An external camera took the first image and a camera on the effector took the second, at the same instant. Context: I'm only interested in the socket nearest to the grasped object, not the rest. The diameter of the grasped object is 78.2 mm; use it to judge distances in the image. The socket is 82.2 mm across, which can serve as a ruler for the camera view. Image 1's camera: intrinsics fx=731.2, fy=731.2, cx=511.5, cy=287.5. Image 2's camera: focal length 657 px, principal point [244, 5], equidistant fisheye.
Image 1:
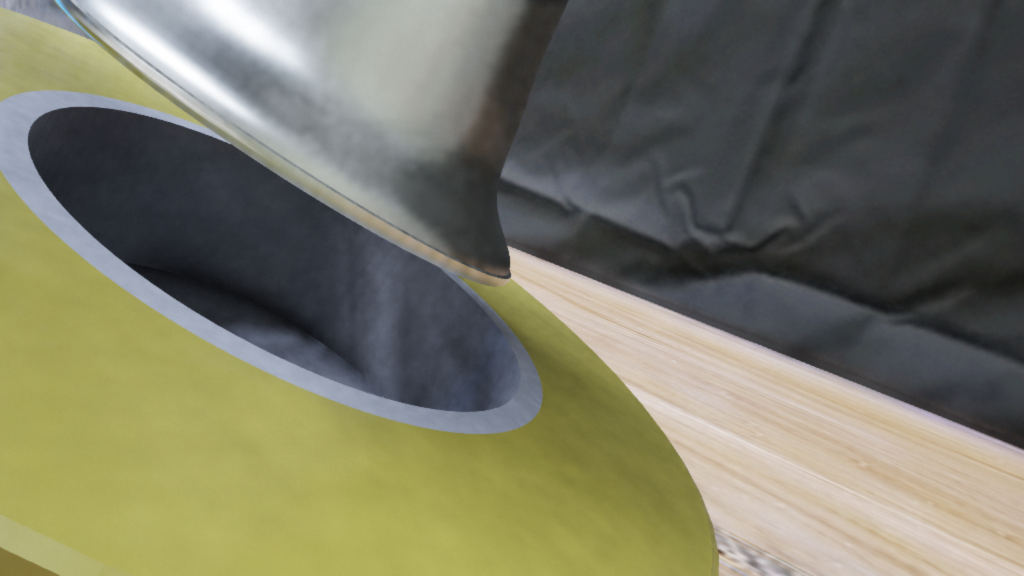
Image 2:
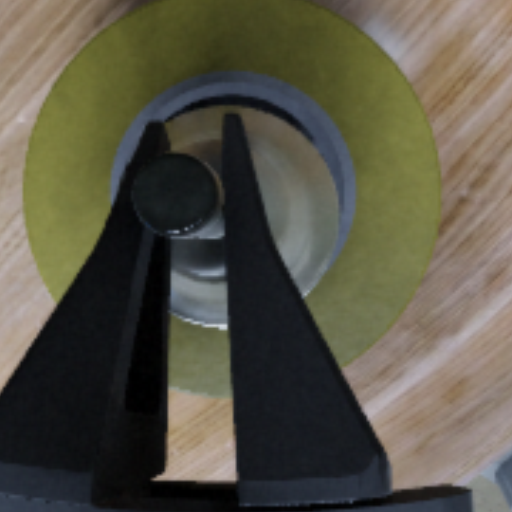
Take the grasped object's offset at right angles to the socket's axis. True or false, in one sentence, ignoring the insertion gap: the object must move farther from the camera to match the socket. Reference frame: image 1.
False, it must not move farther from the camera.

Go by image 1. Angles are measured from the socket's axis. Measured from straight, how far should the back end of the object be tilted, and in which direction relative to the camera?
5°, toward the camera

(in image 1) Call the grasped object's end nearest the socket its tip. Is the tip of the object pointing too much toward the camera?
Yes

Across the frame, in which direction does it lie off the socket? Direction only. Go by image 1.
left

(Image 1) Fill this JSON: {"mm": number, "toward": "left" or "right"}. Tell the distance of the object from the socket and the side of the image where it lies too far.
{"mm": 8.7, "toward": "left"}

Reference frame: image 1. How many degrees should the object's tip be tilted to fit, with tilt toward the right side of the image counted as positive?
3°

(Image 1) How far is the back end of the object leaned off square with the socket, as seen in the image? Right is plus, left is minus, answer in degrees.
3°

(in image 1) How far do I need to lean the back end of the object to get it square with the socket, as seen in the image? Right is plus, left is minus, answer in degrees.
-3°
